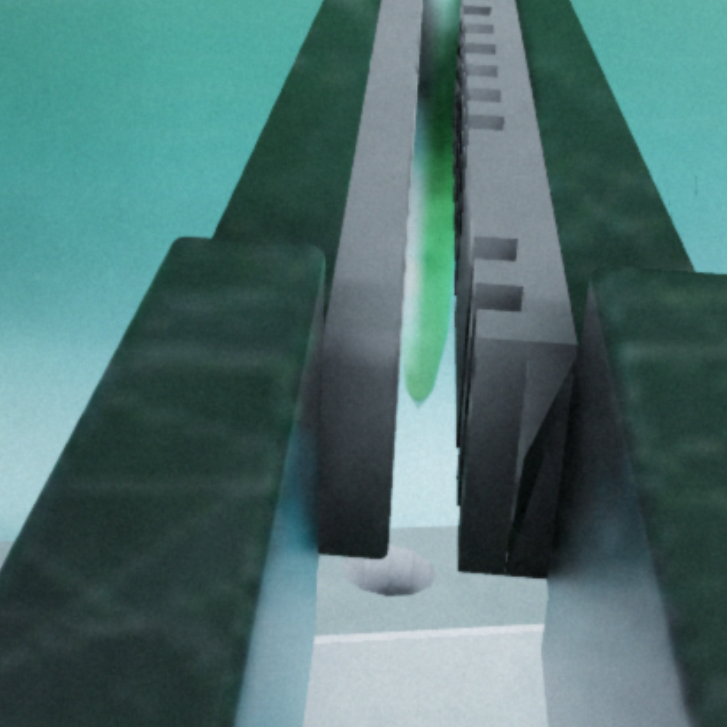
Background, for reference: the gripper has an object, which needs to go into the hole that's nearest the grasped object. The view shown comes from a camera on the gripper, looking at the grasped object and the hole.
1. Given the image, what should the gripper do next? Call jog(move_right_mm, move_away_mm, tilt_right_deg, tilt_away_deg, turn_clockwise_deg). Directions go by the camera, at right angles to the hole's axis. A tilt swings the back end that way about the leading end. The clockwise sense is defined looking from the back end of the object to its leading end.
jog(-1.6, 0.2, 1, 18, 0)

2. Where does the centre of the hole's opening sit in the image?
(388, 569)

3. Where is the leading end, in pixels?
(417, 410)

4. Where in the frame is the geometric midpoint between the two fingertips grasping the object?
(443, 29)

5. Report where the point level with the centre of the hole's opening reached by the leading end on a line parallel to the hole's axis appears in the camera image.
(404, 572)
